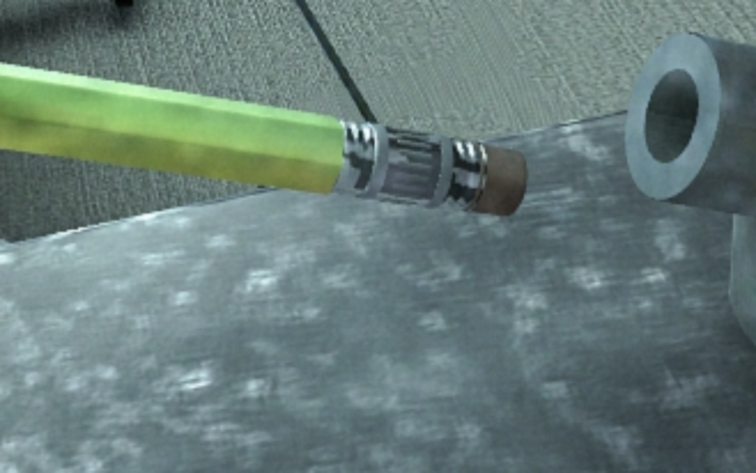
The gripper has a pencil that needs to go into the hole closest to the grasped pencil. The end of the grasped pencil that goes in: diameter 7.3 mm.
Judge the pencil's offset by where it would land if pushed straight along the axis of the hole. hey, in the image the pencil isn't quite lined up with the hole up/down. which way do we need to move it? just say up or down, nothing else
up

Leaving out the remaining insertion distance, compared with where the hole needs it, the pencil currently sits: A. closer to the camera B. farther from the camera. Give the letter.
B
